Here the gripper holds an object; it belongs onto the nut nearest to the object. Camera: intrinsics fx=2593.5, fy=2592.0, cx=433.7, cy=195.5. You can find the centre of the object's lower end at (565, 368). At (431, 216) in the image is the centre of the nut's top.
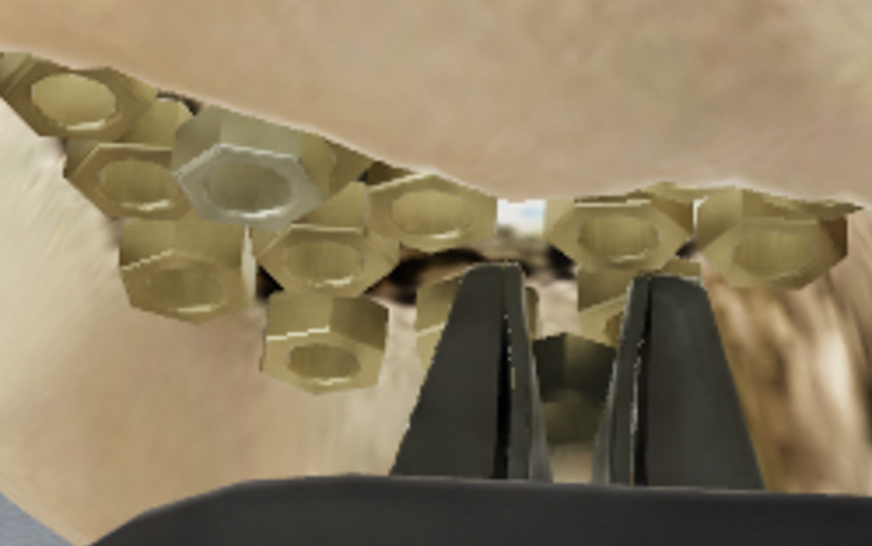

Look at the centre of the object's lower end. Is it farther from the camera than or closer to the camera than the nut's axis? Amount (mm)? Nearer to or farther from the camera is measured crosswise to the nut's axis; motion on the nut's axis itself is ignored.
farther, 3 mm

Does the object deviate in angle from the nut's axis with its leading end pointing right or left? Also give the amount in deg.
0°
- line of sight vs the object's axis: 60°
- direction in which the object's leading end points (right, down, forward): [0.05, -0.83, 0.55]
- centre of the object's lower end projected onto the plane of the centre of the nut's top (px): (568, 245)
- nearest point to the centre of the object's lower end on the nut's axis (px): (424, 339)
